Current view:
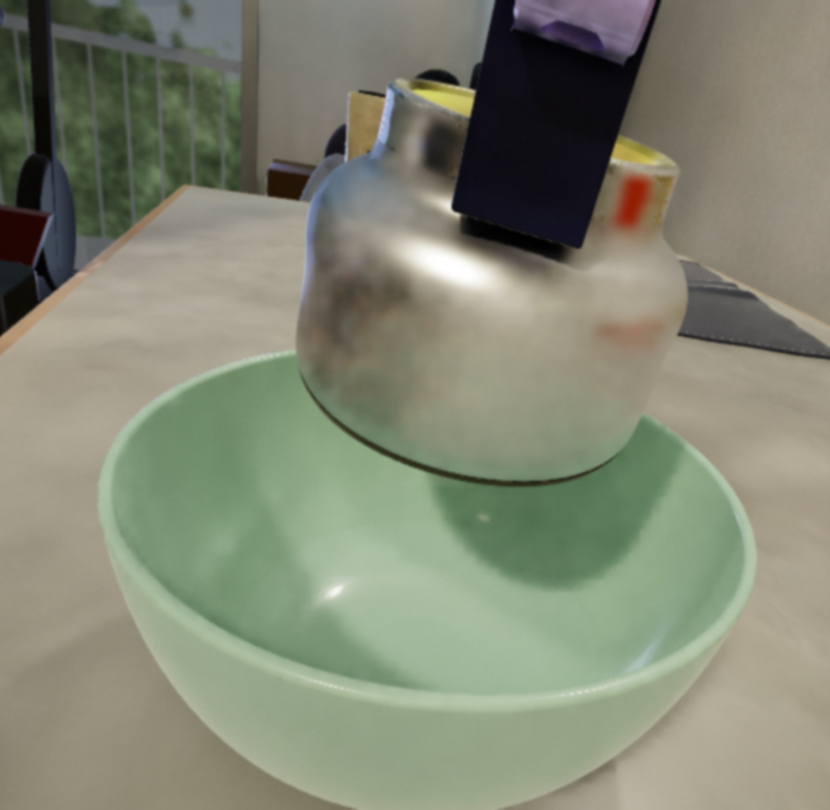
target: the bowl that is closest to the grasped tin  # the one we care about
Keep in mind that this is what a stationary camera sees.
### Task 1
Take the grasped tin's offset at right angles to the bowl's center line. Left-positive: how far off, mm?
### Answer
-1.0 mm
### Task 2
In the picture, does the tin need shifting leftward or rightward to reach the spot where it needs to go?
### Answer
It needs shifting leftward.
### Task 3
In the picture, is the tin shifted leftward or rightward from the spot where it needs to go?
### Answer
It's shifted rightward.
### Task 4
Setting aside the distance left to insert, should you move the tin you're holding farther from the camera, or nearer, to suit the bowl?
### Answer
Nearer
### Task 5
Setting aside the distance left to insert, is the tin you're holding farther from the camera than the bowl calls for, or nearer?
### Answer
Farther
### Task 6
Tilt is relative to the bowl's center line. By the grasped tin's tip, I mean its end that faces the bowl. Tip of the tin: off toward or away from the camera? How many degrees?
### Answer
Away, 6°
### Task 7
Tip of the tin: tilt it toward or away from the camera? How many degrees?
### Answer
Toward, 6°
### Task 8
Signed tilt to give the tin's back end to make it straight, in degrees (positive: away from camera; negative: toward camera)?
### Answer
+6°
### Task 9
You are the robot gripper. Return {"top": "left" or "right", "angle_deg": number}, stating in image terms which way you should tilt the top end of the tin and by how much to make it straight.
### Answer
{"top": "left", "angle_deg": 5}
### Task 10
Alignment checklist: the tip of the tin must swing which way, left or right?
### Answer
right
